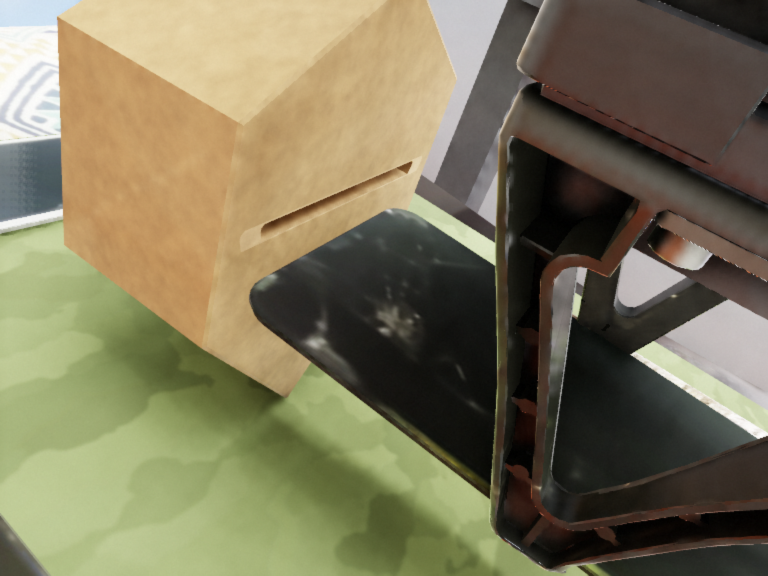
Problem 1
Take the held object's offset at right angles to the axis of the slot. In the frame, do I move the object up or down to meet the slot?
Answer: up

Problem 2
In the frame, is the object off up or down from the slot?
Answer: down

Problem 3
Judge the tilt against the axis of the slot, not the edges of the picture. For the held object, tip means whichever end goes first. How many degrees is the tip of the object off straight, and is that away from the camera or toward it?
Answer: 3°, toward the camera

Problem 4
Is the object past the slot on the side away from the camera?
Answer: No

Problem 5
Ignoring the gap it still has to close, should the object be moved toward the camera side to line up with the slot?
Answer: No

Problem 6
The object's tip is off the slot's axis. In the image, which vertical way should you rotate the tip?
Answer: Down

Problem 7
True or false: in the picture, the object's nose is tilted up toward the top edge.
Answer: True
